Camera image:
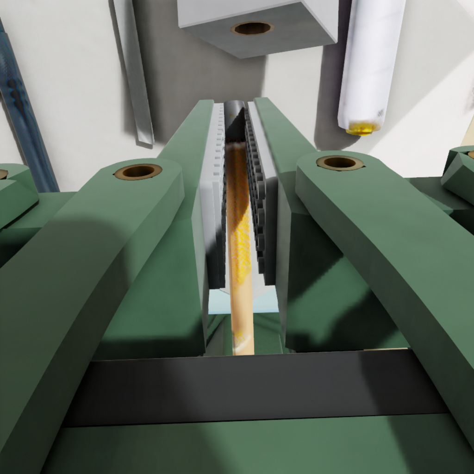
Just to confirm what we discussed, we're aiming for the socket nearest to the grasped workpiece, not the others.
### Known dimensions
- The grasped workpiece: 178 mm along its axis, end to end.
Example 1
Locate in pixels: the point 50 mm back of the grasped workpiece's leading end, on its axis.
(239, 250)

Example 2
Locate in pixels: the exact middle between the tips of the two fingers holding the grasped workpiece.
(235, 138)

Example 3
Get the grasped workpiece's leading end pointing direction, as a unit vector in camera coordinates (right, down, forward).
[-0.04, -0.98, -0.19]

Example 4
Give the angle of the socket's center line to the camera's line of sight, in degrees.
73 degrees

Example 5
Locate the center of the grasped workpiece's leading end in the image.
(233, 101)

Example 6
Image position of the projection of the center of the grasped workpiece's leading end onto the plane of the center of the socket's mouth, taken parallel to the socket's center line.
(231, 32)

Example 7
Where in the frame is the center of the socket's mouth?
(252, 28)

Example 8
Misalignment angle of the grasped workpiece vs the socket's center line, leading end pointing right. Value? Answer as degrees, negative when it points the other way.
-1

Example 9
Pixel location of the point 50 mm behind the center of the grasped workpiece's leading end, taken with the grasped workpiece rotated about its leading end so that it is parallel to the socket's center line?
(237, 250)

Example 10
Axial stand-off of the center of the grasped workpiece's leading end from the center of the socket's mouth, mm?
20.9 mm

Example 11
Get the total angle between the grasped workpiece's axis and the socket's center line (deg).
1 degree
